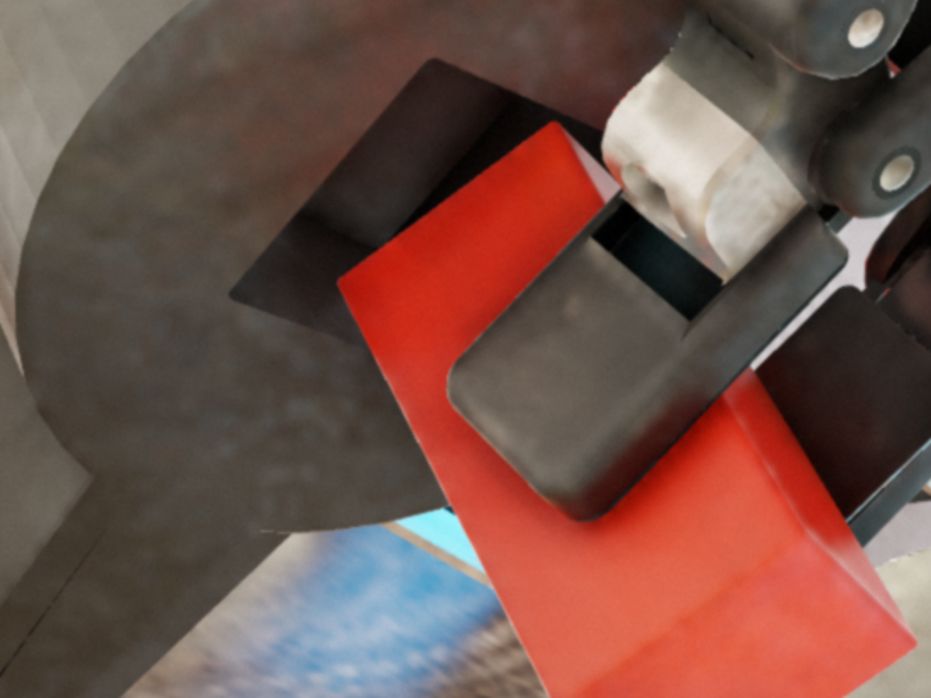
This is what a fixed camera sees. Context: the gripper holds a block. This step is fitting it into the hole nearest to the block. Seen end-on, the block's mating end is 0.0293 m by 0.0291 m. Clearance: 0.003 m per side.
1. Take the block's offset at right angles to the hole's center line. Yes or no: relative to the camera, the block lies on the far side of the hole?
Yes

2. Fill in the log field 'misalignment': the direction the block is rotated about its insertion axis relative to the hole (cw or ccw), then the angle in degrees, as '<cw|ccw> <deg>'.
cw 16

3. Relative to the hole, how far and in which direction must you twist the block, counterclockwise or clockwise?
Twist it 16° counterclockwise.

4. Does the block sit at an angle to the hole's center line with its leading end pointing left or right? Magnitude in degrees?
right, 1°

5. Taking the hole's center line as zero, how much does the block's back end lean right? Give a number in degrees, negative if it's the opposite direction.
-1

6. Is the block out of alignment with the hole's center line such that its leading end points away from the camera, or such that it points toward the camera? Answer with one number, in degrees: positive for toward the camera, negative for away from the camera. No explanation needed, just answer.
+1

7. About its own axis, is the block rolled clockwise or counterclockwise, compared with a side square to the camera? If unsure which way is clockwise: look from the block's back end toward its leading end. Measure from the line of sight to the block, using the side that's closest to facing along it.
counterclockwise
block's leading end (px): [508, 259]
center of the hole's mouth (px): [444, 225]
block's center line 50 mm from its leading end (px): [702, 602]
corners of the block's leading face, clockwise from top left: [331, 278], [555, 113], [675, 241], [464, 395]
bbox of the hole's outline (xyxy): [223, 53, 656, 380]
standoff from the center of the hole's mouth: 2 mm
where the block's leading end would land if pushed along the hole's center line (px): [500, 246]
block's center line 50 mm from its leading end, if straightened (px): [706, 595]
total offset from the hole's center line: 9 mm
